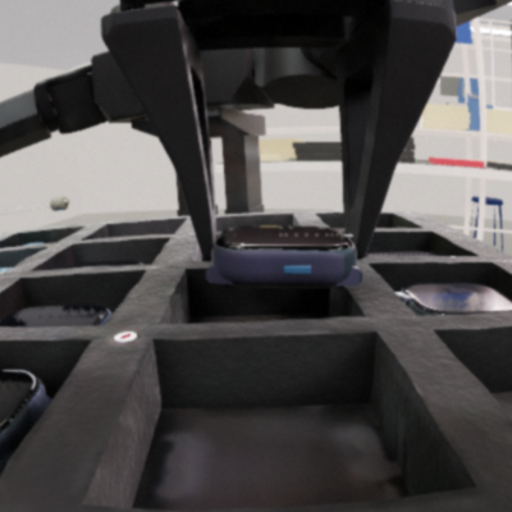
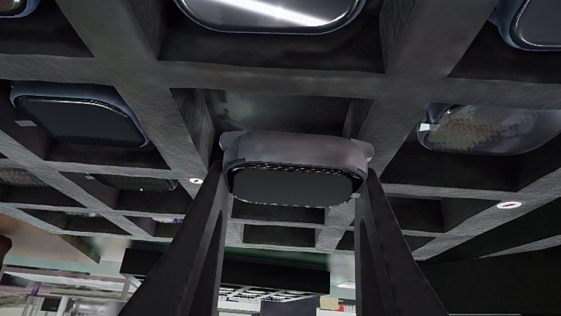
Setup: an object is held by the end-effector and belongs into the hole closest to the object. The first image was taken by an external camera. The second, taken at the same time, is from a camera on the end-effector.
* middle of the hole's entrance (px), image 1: (260, 288)
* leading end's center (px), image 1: (283, 276)
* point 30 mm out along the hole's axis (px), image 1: (256, 198)
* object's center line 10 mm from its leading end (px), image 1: (283, 247)
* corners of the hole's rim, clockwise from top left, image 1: (185, 268), (330, 263), (368, 319), (157, 325)
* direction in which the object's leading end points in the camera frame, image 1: [0.06, 0.93, 0.37]
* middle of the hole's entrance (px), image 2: (271, 143)
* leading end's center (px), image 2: (293, 152)
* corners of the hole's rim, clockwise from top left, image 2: (166, 85), (375, 98), (340, 181), (206, 172)
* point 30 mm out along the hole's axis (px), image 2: (264, 226)
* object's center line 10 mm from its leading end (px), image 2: (292, 178)
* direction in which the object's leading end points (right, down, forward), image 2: [0.05, -0.90, 0.44]
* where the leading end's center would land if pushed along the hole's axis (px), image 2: (294, 143)
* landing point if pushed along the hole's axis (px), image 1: (283, 287)
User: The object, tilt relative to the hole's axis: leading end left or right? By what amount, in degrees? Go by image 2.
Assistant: 1 deg left
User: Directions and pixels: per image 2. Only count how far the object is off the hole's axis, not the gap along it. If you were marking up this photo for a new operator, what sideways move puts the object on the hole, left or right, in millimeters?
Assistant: Left, 7.9 mm
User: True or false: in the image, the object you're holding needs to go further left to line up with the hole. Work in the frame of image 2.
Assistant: True
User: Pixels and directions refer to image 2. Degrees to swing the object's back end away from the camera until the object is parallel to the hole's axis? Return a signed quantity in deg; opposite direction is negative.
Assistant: 0
